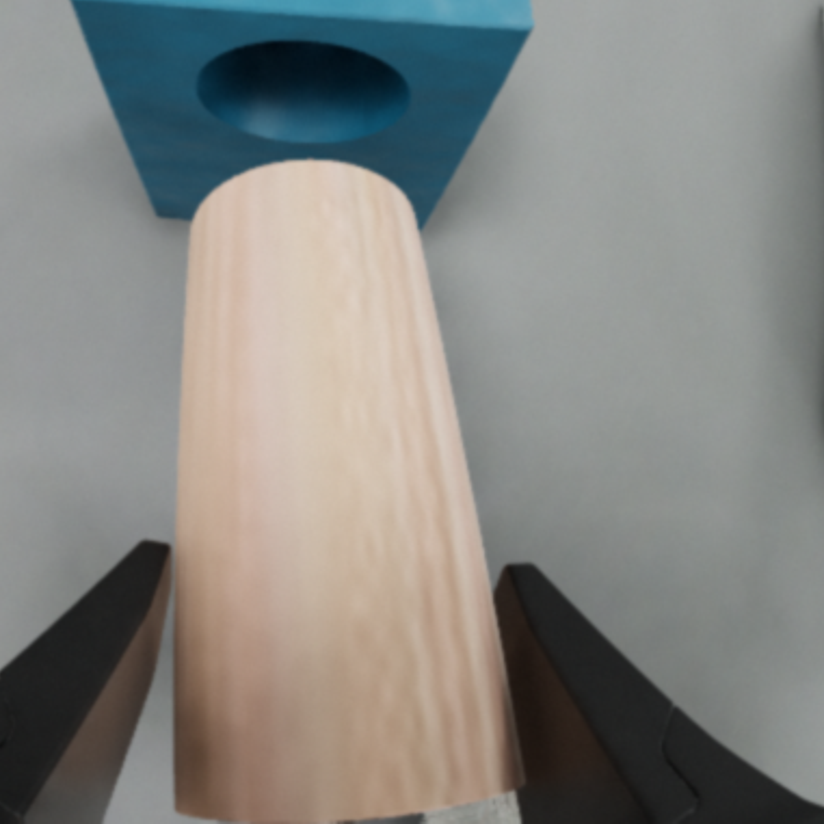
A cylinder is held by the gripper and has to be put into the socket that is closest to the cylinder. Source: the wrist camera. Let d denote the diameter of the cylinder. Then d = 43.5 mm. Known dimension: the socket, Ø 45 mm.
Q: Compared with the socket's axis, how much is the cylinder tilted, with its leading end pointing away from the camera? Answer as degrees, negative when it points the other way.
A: 22.3
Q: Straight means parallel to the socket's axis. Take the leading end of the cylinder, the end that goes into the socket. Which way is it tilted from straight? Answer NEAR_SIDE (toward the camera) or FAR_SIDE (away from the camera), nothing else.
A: FAR_SIDE
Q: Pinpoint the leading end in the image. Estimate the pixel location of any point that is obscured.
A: [303, 237]
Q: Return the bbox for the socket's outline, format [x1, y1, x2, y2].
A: [195, 40, 410, 142]
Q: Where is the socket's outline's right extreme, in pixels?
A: [409, 104]
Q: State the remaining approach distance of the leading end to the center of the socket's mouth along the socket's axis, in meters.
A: 0.0300 m
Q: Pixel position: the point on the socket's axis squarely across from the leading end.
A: [293, 235]
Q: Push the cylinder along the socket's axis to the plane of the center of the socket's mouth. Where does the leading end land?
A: [311, 101]
